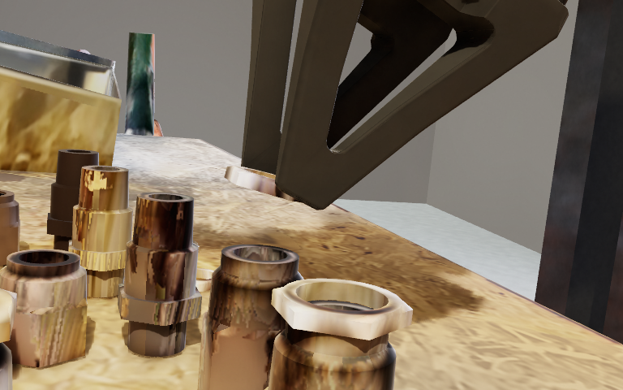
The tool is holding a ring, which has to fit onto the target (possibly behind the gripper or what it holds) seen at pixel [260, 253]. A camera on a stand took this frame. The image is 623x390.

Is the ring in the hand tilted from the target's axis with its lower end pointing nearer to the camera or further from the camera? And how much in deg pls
4° nearer

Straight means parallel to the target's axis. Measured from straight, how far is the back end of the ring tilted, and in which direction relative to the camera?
4°, away from the camera

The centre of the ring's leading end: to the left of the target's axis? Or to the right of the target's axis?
Right

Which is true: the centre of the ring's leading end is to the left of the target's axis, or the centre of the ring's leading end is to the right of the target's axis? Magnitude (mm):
2.1 mm right

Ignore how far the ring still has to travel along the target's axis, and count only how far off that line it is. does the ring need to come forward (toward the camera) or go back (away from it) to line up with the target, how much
forward, 4.3 mm

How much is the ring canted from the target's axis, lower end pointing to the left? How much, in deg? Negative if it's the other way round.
+10

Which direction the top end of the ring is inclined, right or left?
It is inclined to the right.
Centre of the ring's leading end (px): (273, 191)
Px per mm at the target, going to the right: 3.7
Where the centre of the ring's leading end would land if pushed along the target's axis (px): (268, 250)
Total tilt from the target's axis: 11°
